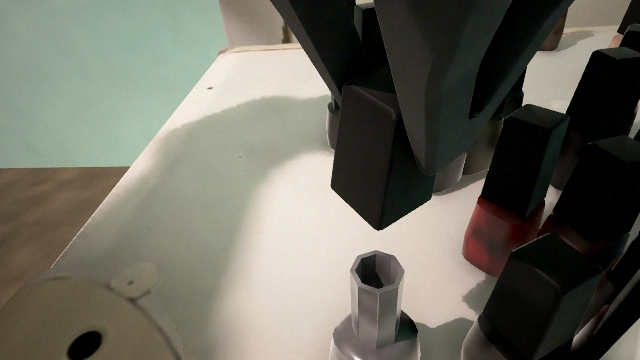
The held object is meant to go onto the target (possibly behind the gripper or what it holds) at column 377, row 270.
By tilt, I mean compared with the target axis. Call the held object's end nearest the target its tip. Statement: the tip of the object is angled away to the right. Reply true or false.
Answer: false
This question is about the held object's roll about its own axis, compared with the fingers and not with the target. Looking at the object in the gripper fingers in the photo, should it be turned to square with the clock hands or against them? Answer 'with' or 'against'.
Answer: against
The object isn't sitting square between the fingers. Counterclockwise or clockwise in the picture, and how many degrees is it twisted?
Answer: Clockwise, 3°
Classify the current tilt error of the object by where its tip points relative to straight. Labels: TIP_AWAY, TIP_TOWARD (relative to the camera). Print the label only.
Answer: TIP_AWAY
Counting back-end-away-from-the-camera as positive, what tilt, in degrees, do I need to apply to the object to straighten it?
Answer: 6 degrees
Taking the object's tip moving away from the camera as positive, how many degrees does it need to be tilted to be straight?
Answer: -6°
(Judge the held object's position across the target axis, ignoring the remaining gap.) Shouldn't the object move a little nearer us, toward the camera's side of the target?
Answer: Yes
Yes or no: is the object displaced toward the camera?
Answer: No
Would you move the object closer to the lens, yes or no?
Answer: Yes
